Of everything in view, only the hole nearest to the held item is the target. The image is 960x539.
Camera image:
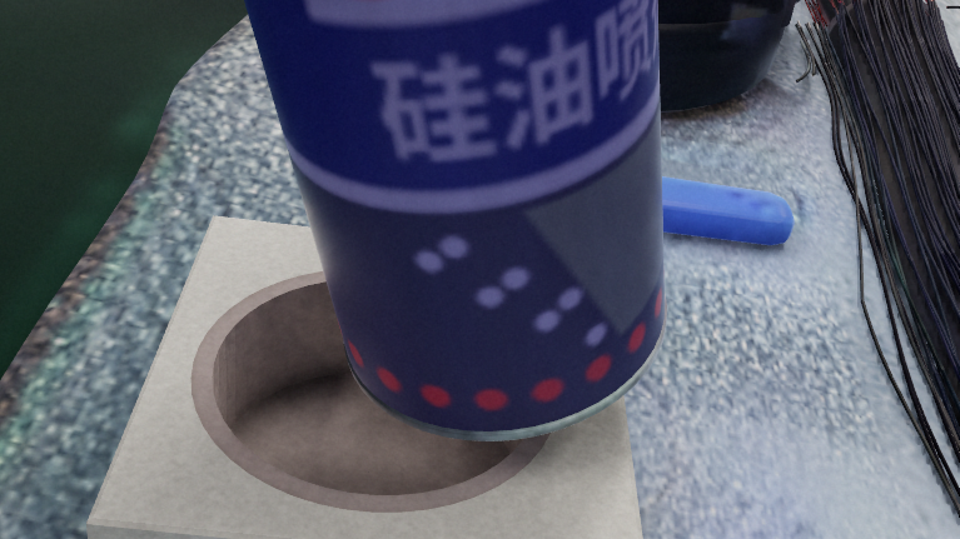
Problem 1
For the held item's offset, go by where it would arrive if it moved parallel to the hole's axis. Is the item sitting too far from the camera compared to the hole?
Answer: Yes
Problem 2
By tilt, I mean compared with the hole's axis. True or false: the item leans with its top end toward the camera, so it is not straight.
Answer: True
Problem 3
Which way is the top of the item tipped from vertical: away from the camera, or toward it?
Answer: toward
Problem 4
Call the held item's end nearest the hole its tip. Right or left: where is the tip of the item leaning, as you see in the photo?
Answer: right
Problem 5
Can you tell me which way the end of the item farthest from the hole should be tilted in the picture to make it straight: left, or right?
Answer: Right
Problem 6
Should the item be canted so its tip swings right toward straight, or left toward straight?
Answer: Left
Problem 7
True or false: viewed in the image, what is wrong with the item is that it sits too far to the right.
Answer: True
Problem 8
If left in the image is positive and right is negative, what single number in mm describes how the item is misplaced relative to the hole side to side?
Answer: -24.4 mm
